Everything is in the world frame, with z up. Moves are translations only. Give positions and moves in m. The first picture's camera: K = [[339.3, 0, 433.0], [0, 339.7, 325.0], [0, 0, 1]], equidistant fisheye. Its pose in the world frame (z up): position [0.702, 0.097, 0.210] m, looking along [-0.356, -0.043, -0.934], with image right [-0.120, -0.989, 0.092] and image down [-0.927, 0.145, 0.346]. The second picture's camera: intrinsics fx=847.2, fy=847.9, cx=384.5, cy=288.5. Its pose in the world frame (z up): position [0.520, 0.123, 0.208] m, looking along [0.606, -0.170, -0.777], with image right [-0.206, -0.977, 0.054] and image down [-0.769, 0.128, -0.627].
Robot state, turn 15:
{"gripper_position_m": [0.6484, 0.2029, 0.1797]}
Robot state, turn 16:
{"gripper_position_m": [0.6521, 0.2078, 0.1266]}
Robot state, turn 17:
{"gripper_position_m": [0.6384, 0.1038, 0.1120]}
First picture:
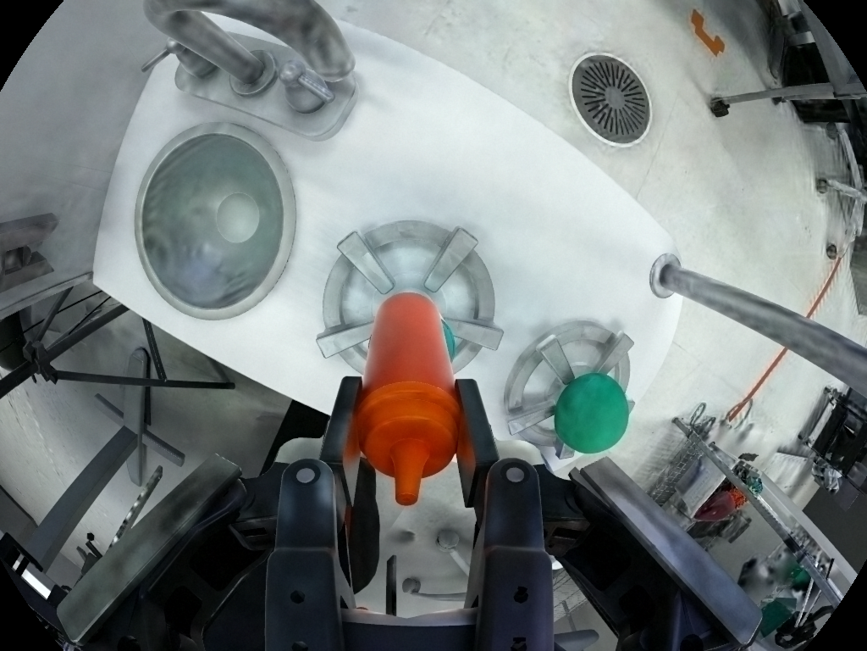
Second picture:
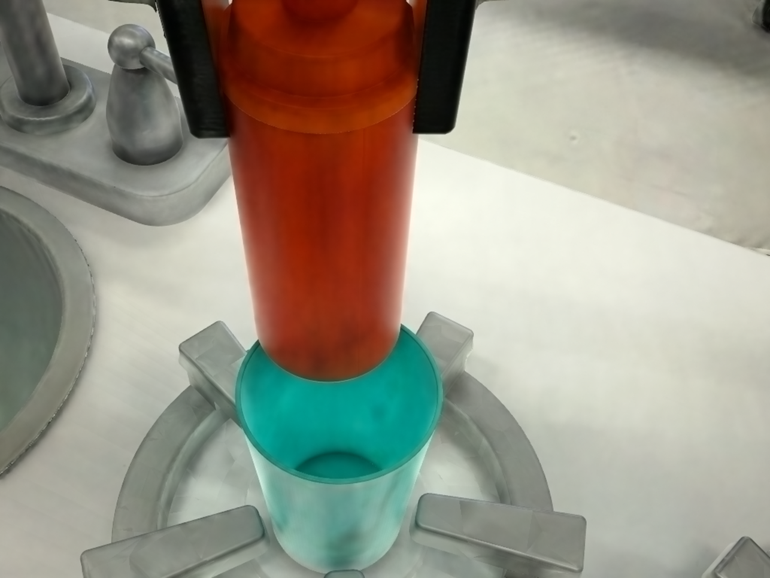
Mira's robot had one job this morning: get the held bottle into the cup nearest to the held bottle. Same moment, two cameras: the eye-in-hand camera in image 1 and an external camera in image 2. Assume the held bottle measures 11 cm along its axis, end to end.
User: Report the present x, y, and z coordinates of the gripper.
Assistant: [0.6384, 0.1038, 0.1120]

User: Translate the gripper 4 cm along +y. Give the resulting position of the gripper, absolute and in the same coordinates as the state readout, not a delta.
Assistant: [0.6384, 0.1438, 0.1120]

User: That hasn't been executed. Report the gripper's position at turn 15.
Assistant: [0.6484, 0.2029, 0.1797]
